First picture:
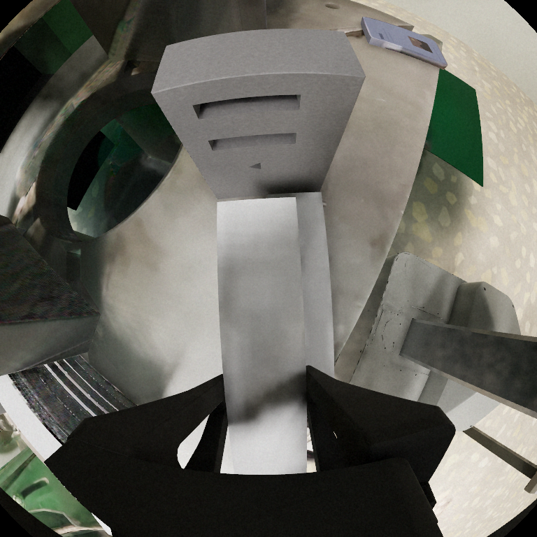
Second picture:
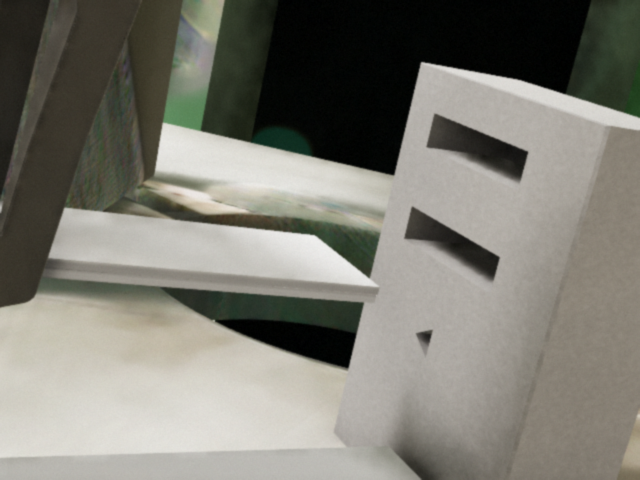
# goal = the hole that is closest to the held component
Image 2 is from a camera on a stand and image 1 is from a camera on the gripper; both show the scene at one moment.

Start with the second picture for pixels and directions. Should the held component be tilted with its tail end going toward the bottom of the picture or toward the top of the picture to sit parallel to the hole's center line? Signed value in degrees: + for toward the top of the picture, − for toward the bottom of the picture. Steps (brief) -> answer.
Leading end at (343, 267)
50 mm back along its center line: (145, 248)
If it were straight, that would be at (144, 254)
The difference has a component of 5.9 px toward the top of the picture
At about 4.56 px/mm, that's 5.9 / 4.56 = 1.3 mm
Its tail end leans asin(1.3 / 50) = 1° that way, so its leading end points toward the bottom of the picture
Answer: -1
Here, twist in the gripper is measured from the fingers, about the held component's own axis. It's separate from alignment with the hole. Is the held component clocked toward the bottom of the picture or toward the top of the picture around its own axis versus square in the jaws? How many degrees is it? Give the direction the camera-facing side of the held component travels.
Down, 1°
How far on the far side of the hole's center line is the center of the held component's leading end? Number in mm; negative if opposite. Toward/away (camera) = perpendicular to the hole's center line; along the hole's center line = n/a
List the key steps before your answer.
The second picture: leading end at (343, 267), hole at (448, 247)
The first picture: leading end at (256, 200), hole at (252, 141)
Let g be the gap along the axis, d the offset away from the second picture's camera, and s the offset downward in the second picture
s ≈ 6.9 mm
In the second picture it looks 24.8 mm out along the axis: 0.82 g + 0.58 d - 0.01 s = 24.8
In the first picture it looks 0.4 mm across the axis (right is positive): -0.93 d + 0.36 s = 0.4
Solving: g = 28.7 mm, d = 2.2 mm
Answer: 2.2
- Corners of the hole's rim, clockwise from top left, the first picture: (208, 140), (296, 132), (295, 143), (212, 150)
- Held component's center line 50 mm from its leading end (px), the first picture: (261, 311)
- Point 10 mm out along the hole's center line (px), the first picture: (253, 158)
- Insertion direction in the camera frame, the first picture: [-0.06, -0.99, 0.10]
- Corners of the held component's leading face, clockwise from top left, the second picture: (314, 235), (379, 287), (375, 303), (311, 250)
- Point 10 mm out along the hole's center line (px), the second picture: (415, 244)
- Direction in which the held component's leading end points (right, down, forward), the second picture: [0.88, 0.10, 0.47]
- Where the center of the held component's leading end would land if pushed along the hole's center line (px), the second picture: (441, 273)
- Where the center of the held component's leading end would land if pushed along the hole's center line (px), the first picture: (253, 149)
